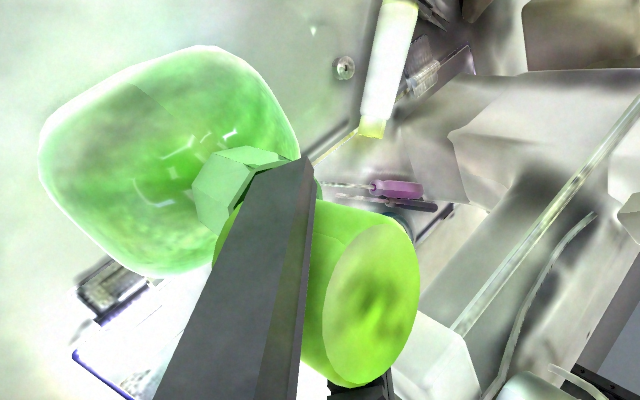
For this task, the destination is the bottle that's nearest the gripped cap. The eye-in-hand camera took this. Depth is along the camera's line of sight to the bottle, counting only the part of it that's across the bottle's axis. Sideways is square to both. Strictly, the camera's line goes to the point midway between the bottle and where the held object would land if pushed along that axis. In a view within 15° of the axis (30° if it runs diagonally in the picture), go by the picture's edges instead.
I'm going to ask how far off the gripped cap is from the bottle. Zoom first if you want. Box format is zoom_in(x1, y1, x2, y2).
zoom_in(80, 30, 450, 400)
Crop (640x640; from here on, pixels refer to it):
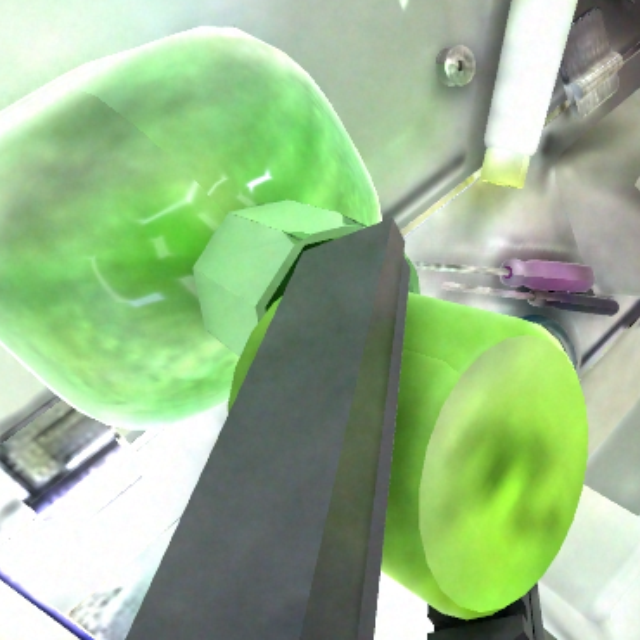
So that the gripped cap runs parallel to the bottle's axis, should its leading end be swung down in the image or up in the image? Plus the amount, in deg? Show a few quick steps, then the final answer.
Leading end at (337, 394)
30 mm back along its center line: (498, 442)
If it were straight, that would be at (468, 489)
The difference has a component of 55.1 px up in the image
At about 8.97 px/mm, that's 55.1 / 8.97 = 6.1 mm
Its rear end leans asin(6.1 / 30) = 12° that way, so its leading end points down in the image
Final answer: Up, 12 degrees
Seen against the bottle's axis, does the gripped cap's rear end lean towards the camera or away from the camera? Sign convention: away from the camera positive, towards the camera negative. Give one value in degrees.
+2
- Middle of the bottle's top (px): (347, 316)
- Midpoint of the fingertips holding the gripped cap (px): (424, 380)
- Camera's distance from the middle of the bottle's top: 10.3 cm
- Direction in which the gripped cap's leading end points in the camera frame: [-0.70, -0.07, 0.71]
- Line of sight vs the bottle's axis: 34 degrees
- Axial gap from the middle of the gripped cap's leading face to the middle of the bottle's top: 7.4 mm
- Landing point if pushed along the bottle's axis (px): (314, 377)
